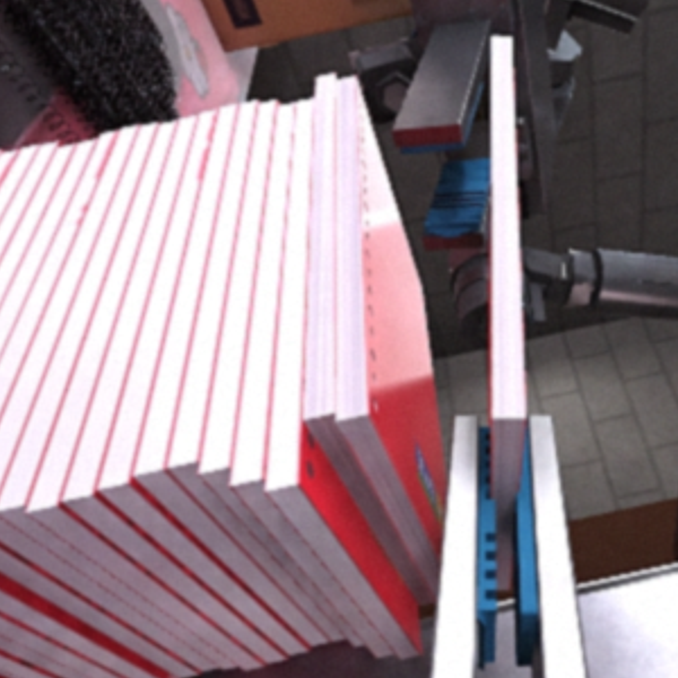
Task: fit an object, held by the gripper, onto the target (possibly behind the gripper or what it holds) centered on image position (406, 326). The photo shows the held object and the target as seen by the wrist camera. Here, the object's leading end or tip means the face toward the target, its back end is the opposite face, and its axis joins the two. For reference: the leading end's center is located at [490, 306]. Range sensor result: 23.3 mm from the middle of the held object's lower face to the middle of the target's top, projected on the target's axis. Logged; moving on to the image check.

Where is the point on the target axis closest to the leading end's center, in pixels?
[490, 308]

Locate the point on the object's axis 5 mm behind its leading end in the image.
[508, 306]

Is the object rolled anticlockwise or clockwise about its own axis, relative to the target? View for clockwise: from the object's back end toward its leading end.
Anticlockwise

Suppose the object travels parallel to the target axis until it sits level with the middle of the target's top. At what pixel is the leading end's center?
[405, 324]

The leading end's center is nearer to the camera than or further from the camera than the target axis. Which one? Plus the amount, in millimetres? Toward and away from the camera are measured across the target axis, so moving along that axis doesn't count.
Can't tell exactly from this view: somewhere between 13.0 mm nearer and 8.0 mm further. A closer look or another angle would help.

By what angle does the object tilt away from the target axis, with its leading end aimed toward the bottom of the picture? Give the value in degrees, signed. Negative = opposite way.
-12.7

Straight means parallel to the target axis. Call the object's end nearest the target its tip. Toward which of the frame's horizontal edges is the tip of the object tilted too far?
Toward the top edge
